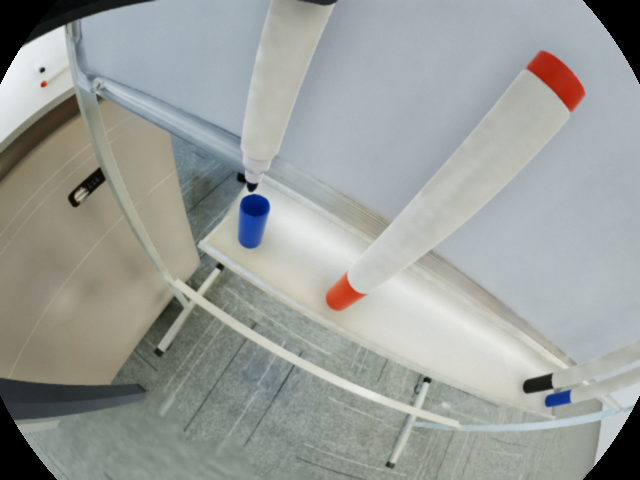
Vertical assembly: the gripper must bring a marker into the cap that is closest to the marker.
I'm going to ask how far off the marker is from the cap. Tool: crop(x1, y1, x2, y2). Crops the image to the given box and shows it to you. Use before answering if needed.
crop(180, 120, 310, 250)
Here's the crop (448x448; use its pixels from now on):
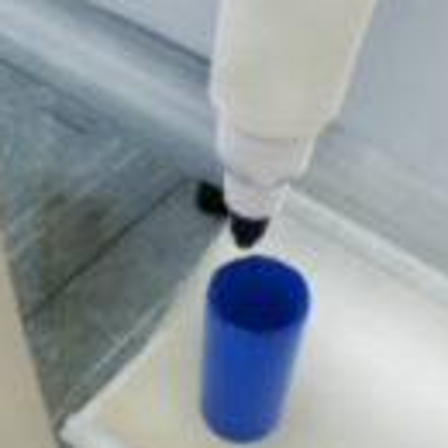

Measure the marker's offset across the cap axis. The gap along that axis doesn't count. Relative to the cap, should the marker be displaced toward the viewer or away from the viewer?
Toward the viewer

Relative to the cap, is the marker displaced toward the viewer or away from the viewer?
Away from the viewer

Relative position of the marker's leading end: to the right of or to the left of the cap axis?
Left

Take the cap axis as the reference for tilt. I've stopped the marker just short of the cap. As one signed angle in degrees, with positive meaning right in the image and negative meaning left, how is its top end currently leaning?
2°

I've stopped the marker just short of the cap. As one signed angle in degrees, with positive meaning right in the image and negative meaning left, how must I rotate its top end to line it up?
-2°

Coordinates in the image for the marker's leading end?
(244, 245)

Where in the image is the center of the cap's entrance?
(258, 294)

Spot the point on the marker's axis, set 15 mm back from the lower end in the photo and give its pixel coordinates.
(265, 139)

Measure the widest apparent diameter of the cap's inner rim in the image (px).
90

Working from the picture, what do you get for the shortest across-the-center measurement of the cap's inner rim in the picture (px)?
72

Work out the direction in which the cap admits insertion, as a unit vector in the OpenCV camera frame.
[-0.30, 0.49, 0.82]

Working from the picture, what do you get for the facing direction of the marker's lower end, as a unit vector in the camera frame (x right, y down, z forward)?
[-0.34, 0.45, 0.83]

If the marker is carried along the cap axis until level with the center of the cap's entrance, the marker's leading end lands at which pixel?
(242, 258)
